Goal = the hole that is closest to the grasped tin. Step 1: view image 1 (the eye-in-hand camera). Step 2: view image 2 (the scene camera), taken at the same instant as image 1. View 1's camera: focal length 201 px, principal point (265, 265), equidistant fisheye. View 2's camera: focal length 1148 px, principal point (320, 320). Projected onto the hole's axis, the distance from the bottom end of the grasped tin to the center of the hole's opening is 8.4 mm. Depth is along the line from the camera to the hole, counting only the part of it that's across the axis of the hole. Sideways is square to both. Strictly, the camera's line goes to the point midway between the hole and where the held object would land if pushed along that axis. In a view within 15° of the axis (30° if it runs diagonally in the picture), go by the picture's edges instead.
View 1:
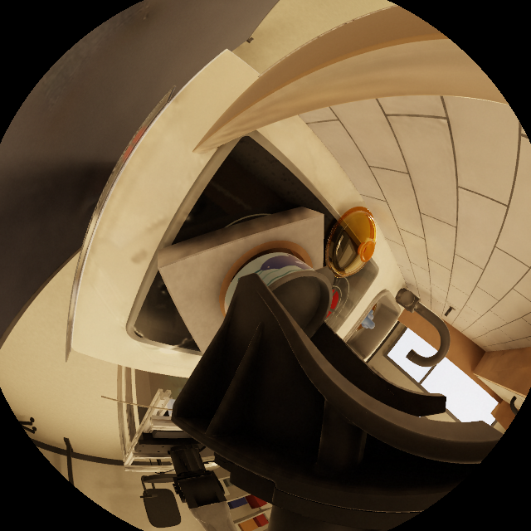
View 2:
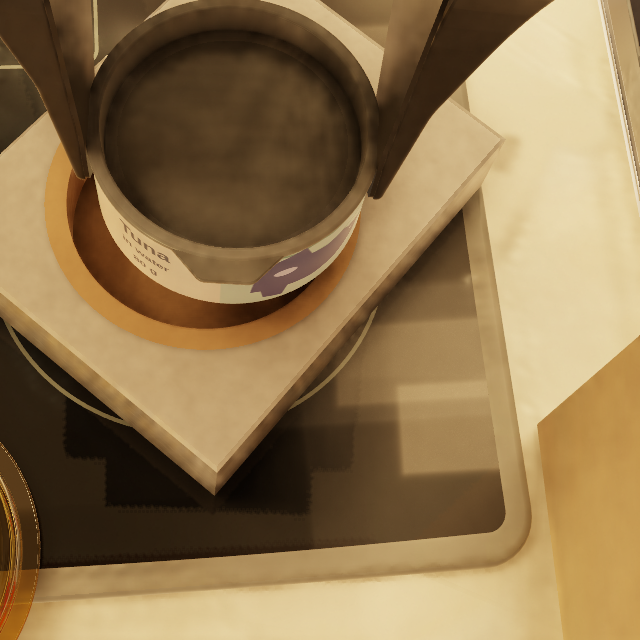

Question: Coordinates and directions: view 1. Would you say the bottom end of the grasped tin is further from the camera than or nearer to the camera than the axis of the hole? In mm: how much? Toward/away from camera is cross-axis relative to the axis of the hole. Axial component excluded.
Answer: Nearer, 6 mm
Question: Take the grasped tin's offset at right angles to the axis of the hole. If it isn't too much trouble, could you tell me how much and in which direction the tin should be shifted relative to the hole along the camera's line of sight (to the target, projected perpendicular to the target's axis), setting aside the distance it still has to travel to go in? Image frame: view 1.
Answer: 6 mm away from the camera
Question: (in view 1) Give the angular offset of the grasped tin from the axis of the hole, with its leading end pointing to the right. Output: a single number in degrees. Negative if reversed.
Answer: -1
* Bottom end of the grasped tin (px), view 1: (269, 296)
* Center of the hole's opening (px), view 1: (270, 290)
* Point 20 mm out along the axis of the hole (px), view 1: (284, 306)
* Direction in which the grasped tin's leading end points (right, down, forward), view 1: [-0.47, -0.42, 0.78]
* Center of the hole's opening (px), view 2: (205, 200)
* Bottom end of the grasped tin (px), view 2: (231, 179)
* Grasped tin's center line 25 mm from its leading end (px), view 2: (234, 130)
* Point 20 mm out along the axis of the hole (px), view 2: (206, 163)
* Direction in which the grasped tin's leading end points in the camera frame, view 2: [-0.10, 0.32, 0.94]
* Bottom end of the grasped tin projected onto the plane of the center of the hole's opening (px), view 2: (230, 194)
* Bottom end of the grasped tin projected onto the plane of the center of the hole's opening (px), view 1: (263, 289)
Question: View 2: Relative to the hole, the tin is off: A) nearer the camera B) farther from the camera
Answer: B
